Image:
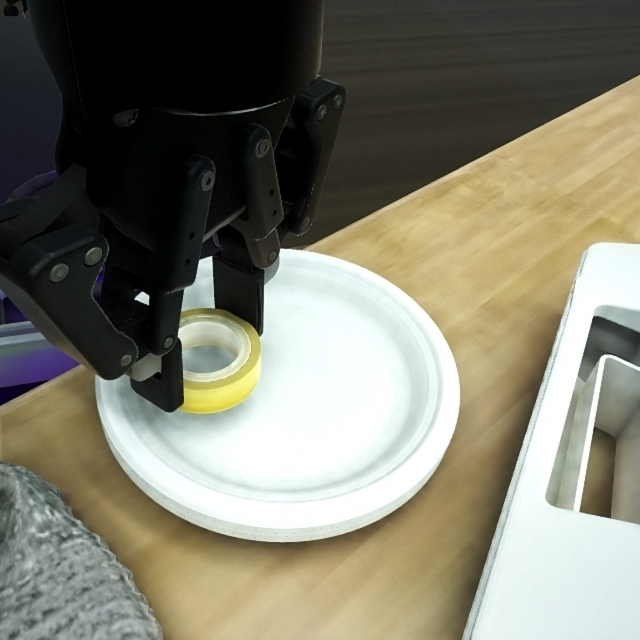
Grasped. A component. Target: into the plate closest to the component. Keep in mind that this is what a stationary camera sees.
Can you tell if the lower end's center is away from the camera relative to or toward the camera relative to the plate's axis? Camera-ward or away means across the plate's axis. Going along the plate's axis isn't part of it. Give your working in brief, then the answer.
Lower end at (205,370), plate at (283,357)
Gap along the axis ≈ 1.3 mm
Pushed straight in, it lands at (205,372)
Its miss has a component of 17.2 px toward the camera
Scale that way ≈ 1.79 px/mm
Offset = 17.2 / 1.79 = 9.6 mm
So: Toward
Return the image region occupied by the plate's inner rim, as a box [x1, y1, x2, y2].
[115, 254, 443, 501]
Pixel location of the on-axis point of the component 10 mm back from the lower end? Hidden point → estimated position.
(204,354)
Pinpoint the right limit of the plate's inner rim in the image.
(440,360)
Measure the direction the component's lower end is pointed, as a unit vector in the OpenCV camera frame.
[-0.09, 0.72, 0.69]
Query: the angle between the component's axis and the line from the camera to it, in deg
41°
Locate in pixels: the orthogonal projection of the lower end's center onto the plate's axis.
(283,355)
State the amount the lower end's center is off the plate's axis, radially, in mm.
33.6 mm
